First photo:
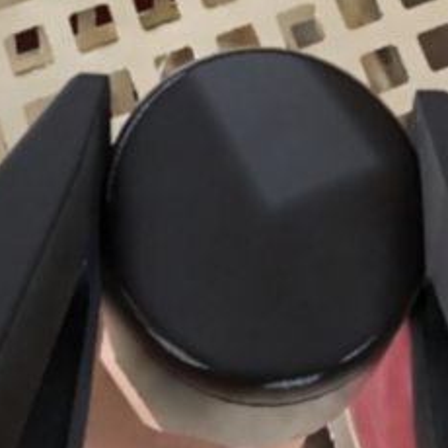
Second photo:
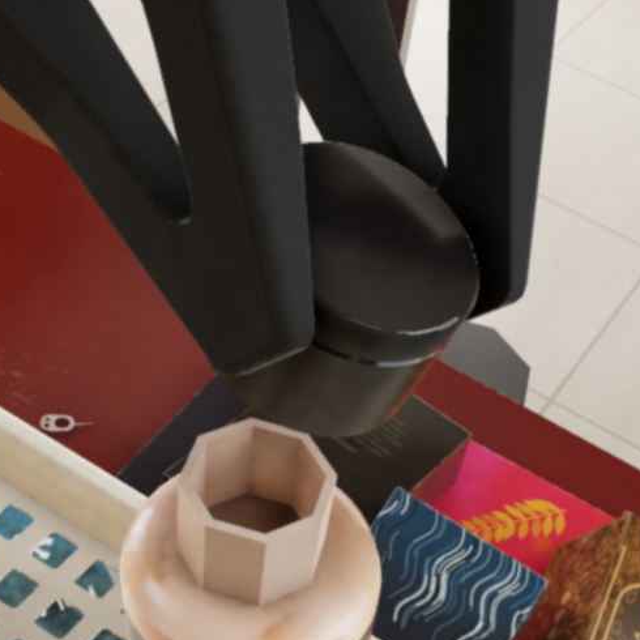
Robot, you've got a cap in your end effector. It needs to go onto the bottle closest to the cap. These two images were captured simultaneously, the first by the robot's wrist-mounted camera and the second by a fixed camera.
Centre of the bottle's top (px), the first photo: [212, 328]
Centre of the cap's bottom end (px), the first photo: [247, 277]
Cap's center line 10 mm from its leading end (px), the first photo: [250, 241]
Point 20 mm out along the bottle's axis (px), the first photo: [249, 327]
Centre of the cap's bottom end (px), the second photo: [306, 340]
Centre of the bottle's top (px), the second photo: [258, 477]
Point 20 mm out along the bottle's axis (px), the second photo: [268, 376]
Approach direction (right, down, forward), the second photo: [-0.15, 0.60, 0.78]
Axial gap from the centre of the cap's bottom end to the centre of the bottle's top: 28.7 mm
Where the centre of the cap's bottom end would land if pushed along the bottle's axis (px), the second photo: [286, 491]
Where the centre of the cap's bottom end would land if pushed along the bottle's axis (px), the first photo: [195, 287]

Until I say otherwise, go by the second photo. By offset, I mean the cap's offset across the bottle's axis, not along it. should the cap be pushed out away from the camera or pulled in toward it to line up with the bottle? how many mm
pushed out away from the camera, 1.8 mm

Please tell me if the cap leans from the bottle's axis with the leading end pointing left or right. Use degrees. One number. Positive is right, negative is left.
-16

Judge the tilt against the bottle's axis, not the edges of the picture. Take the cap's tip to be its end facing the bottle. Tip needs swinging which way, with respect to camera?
Toward the camera.

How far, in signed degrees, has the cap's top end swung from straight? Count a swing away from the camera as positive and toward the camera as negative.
-4°

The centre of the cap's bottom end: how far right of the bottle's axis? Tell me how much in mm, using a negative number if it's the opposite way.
+4.0
